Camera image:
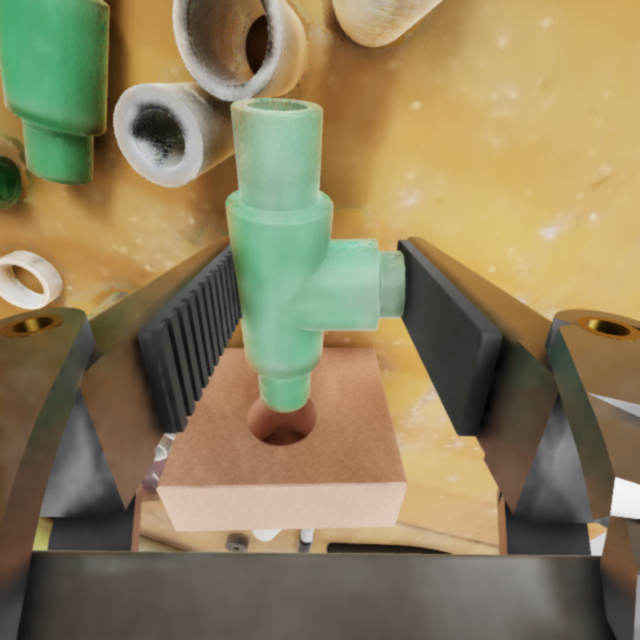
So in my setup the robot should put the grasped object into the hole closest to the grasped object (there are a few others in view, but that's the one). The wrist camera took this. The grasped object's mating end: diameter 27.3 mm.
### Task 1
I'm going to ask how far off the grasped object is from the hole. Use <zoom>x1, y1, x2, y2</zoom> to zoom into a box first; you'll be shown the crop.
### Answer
<zoom>130, 150, 490, 510</zoom>
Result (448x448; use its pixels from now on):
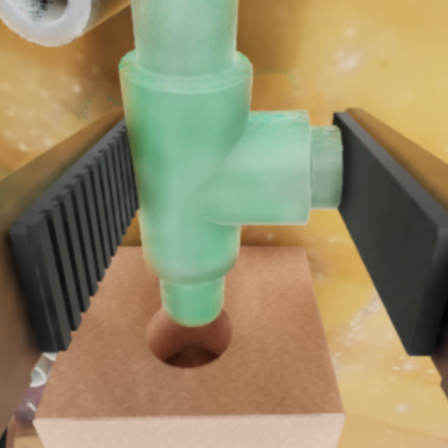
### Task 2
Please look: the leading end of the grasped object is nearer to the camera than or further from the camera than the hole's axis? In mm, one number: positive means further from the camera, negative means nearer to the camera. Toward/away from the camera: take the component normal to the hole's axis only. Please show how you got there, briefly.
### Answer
Leading end at [193, 302], hole at [189, 330]
Gap along the axis ≈ 14.1 mm
Pushed straight in, it lands at [194, 330]
Its miss has a component of 0.6 px nearer to the camera
Scale that way ≈ 2.32 px/mm
Offset = 0.6 / 2.32 = 0.3 mm
Answer: -0.3
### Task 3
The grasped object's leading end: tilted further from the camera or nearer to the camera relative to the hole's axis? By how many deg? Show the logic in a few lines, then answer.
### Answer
Leading end at [193, 302]
50 mm back along its center line: [187, 177]
If it were straight, that would be at [185, 167]
The difference has a component of 9.5 px nearer to the camera
At about 1.97 px/mm, that's 9.5 / 1.97 = 4.8 mm
Its rear end leans asin(4.8 / 50) = 6° that way, so its leading end points further from the camera
Answer: further, 6 degrees
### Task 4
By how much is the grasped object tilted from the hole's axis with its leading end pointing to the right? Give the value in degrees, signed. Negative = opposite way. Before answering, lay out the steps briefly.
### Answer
Leading end at [193, 302]
50 mm back along its center line: [187, 177]
If it were straight, that would be at [185, 167]
The difference has a component of 1.2 px to the right
At about 3.96 px/mm, that's 1.2 / 3.96 = 0.3 mm
Its rear end leans asin(0.3 / 50) = 0° that way
Answer: 0
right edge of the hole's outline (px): [232, 326]
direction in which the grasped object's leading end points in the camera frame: [-0.04, 0.76, 0.65]
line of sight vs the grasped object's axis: 37 degrees
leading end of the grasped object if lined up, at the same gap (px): [187, 301]
